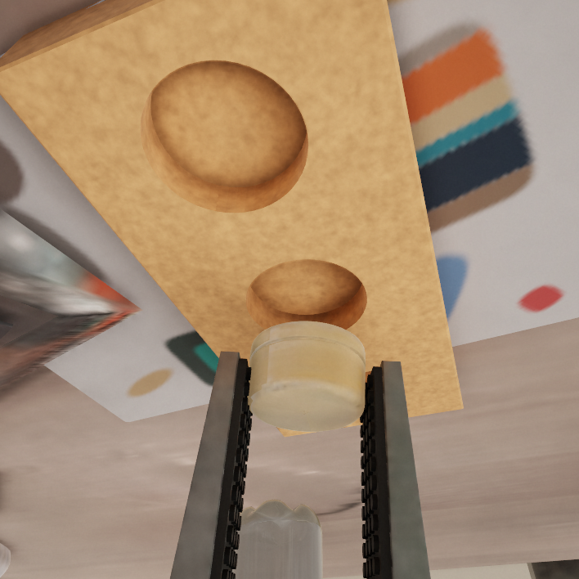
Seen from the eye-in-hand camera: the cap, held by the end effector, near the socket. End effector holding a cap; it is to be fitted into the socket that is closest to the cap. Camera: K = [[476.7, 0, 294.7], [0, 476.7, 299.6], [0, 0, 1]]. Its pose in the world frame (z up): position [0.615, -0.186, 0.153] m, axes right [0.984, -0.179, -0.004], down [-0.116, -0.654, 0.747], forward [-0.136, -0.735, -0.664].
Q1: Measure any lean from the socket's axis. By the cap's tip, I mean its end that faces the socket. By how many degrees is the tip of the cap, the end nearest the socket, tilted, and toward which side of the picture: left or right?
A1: 3.0° to the right
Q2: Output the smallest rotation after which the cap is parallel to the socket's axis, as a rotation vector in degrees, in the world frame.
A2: [-5, 4, 0]
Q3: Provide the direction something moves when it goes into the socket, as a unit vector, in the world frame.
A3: [0.00, 0.00, -1.00]
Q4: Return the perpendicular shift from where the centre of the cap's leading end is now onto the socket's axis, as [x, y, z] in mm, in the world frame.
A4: [-0.2, 0.0, 0.0]
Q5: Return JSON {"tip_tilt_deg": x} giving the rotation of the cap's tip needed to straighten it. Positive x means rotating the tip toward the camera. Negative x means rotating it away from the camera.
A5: {"tip_tilt_deg": -5.5}
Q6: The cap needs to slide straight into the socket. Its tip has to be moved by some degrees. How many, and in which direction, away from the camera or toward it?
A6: 5.5 degrees, away from the camera.
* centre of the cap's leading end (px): (307, 351)
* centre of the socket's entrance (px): (306, 303)
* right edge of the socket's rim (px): (366, 302)
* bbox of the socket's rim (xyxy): [245, 259, 366, 339]
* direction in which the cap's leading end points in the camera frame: [0.05, -0.81, 0.59]
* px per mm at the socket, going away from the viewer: 2.3
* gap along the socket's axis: 16.9 mm
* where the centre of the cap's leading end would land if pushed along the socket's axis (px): (307, 303)
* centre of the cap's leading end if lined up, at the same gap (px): (307, 351)
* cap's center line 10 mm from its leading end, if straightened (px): (308, 383)
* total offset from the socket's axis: 0.2 mm
